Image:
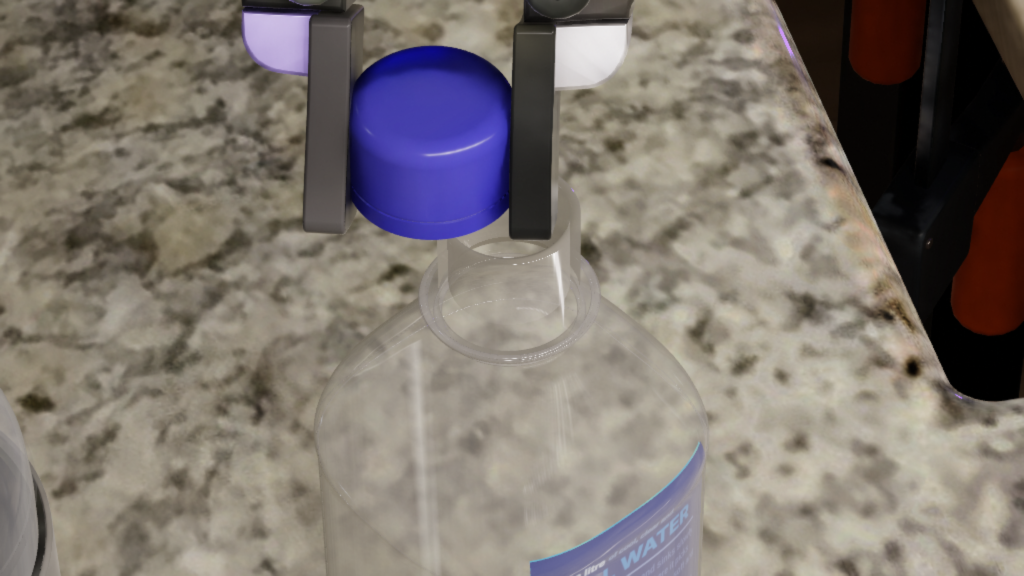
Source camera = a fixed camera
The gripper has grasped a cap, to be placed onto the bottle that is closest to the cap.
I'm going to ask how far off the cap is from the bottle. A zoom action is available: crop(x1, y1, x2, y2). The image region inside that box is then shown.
crop(220, 0, 710, 490)
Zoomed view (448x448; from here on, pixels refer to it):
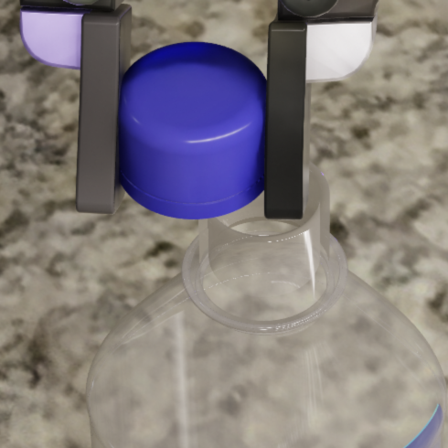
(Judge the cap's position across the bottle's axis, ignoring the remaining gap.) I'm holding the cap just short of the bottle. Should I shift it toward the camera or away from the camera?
I should shift it away from the camera.
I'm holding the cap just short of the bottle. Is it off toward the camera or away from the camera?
It's off toward the camera.
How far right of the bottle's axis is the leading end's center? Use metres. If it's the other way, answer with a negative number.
-0.013
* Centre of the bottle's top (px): (263, 194)
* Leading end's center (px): (195, 163)
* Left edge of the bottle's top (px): (196, 196)
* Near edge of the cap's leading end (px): (196, 220)
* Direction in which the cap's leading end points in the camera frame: [0.01, 0.69, 0.73]
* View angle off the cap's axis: 45 degrees
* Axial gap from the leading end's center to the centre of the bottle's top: 0.010 m
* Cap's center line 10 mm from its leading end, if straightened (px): (194, 125)
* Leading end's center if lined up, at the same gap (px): (263, 158)
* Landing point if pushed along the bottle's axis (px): (196, 200)
